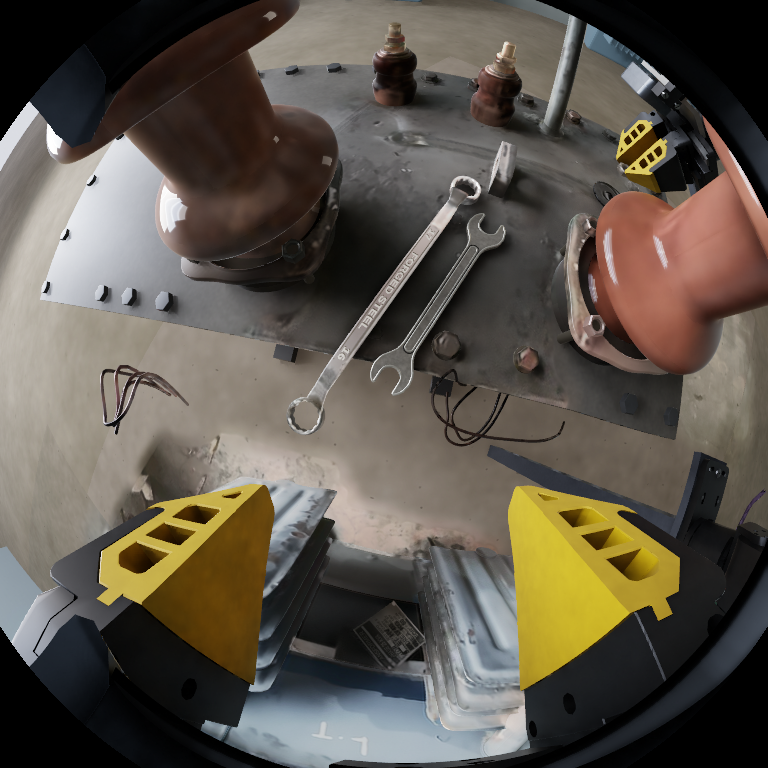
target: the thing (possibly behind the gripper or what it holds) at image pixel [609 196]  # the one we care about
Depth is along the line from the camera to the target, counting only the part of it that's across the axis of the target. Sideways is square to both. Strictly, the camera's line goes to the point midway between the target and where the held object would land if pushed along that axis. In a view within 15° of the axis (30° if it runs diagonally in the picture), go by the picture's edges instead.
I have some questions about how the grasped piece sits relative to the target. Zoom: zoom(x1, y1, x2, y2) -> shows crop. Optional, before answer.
zoom(550, 130, 650, 230)
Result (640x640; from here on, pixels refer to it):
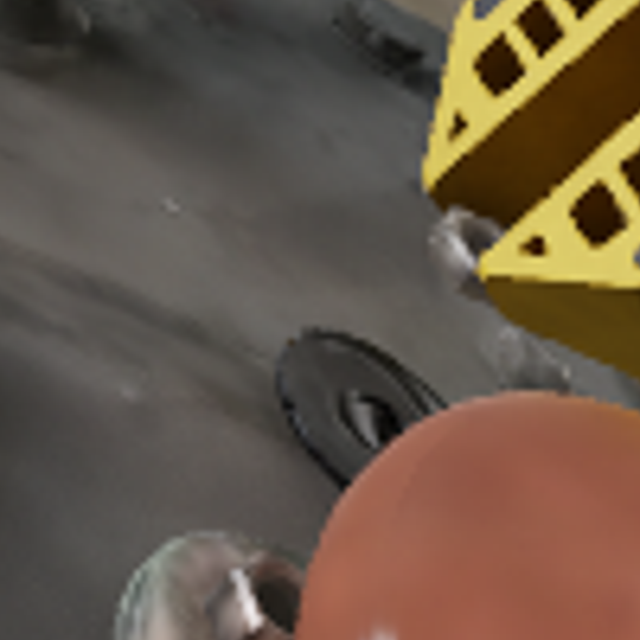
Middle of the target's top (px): (381, 424)
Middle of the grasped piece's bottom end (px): (464, 267)
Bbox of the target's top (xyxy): [281, 326, 476, 528]
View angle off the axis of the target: 55°
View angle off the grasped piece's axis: 55°
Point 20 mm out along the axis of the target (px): (440, 365)
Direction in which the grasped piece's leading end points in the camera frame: [0.12, 0.04, 0.99]
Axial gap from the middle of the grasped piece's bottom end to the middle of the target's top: 31.2 mm
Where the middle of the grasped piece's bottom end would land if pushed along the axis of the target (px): (375, 361)
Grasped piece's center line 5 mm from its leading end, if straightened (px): (479, 251)
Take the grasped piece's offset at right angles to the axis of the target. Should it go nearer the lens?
Yes
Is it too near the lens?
No
